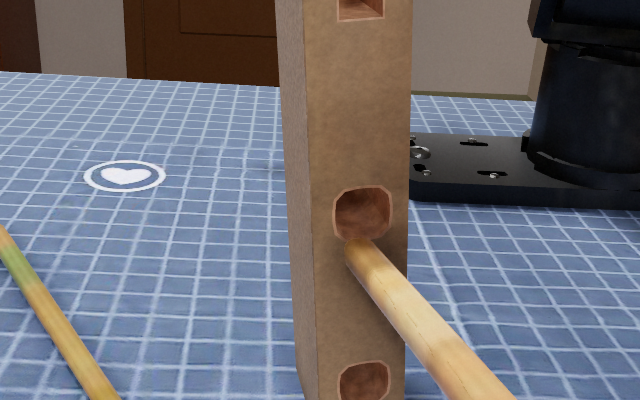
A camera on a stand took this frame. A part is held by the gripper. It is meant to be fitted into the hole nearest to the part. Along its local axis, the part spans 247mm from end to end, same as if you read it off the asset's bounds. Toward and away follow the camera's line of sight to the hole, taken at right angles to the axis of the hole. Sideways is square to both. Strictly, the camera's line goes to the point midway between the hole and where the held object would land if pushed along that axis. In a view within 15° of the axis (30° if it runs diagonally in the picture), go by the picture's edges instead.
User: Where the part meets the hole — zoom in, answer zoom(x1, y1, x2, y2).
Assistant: zoom(220, 140, 440, 360)
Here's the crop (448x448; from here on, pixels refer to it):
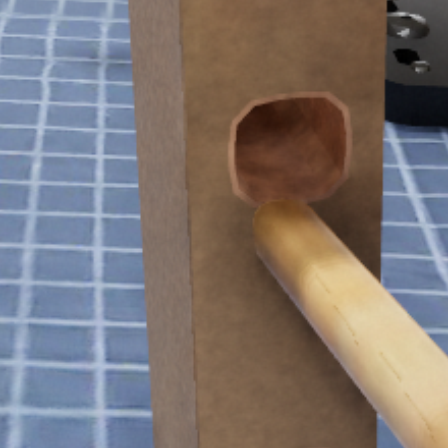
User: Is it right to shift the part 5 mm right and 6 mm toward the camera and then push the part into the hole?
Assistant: No. Tilt the part's rear end 6° left and 7° away from the camera, pivoting on its leading end. Then make that move, and push it straight in.
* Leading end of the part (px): (276, 221)
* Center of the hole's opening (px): (290, 150)
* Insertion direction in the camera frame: [-0.21, -0.42, 0.88]
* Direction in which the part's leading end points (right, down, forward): [-0.23, -0.27, 0.93]
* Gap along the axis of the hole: 2 mm
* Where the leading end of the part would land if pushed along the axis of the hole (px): (272, 213)
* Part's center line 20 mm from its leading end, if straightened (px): (325, 317)
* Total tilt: 9°
